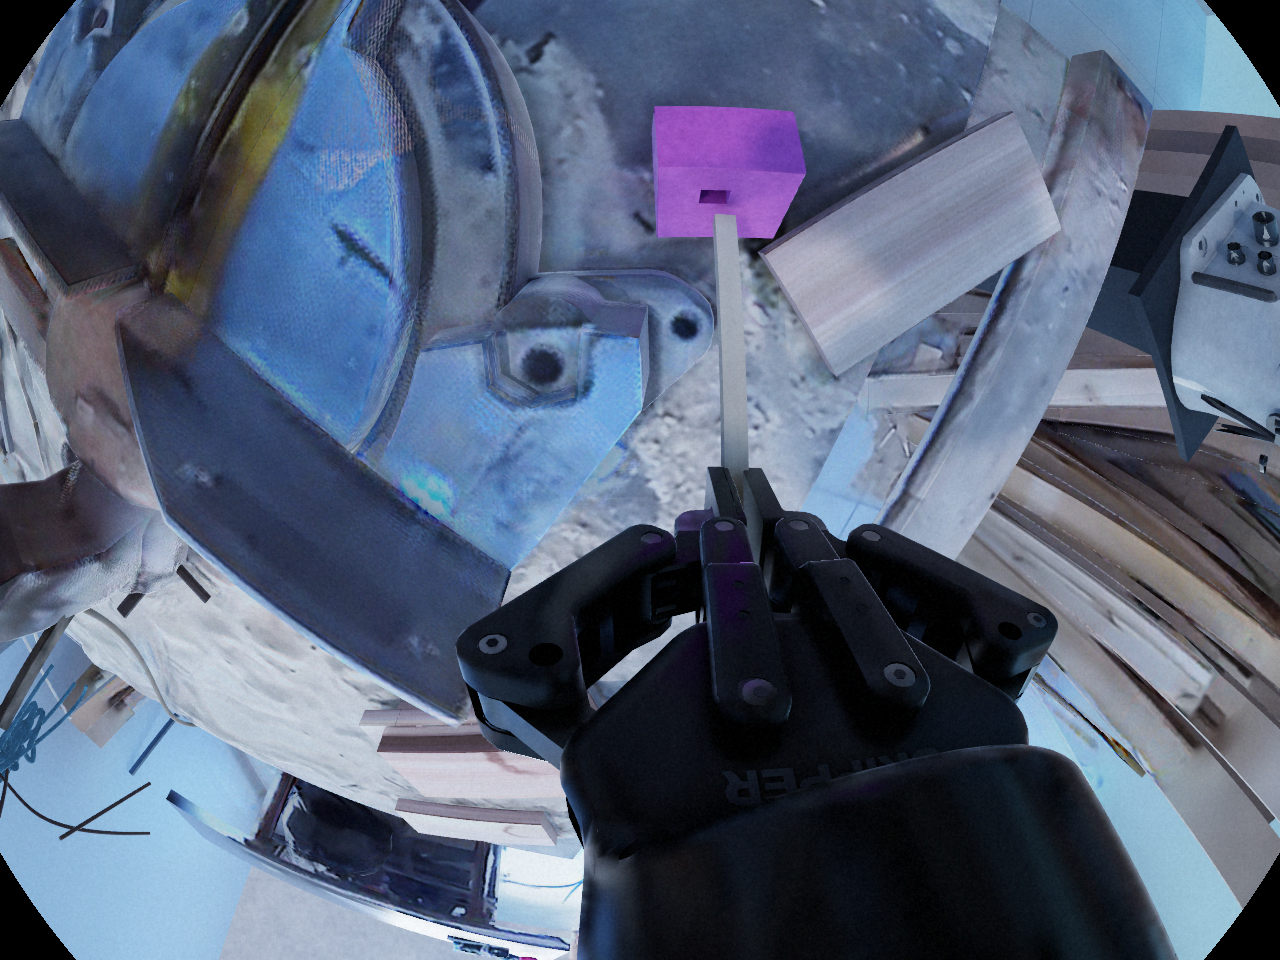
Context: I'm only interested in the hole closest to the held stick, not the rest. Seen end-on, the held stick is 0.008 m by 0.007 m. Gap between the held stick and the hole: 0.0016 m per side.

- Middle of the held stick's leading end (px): (723, 219)
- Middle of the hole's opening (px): (714, 196)
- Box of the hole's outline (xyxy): [698, 189, 730, 203]
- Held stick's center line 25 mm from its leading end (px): (727, 273)
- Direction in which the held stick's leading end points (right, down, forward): [0.01, -0.99, 0.11]
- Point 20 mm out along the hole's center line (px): (718, 241)
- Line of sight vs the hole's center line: 59°
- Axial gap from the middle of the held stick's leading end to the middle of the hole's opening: 7.0 mm
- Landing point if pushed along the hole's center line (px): (722, 204)
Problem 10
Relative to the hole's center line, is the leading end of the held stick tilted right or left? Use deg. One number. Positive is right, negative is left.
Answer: 1
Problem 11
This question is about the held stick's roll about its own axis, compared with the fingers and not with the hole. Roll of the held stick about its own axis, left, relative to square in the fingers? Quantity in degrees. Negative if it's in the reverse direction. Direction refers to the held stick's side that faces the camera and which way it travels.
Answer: -1
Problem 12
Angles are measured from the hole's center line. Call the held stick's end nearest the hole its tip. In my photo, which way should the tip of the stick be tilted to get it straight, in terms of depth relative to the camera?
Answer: Toward the camera
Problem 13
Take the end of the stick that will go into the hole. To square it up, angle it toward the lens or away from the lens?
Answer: Toward the lens
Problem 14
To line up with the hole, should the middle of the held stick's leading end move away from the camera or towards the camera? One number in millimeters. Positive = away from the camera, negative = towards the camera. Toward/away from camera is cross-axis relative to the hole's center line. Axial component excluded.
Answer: -6.4
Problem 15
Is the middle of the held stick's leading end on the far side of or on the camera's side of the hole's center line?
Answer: Far side
